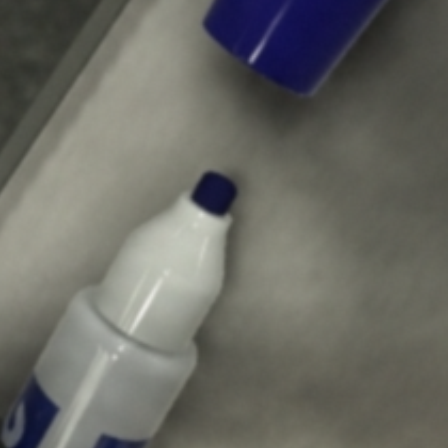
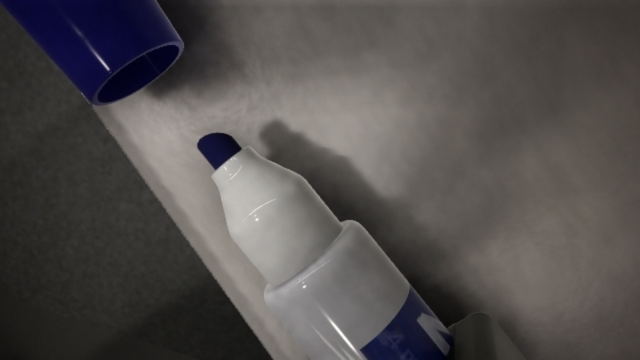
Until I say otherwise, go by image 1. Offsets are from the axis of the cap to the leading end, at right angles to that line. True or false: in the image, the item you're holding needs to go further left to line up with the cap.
True
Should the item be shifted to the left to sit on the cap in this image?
Yes
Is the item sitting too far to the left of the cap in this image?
No
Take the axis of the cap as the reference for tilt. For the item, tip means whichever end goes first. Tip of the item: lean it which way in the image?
Right
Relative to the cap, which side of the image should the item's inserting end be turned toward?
Right
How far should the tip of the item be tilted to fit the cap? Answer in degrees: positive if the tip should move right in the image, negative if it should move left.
+3°
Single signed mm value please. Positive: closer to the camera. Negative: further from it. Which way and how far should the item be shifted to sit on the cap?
-2.8
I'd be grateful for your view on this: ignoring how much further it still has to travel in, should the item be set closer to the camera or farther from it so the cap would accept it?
farther
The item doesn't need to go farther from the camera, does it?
Yes, it does.
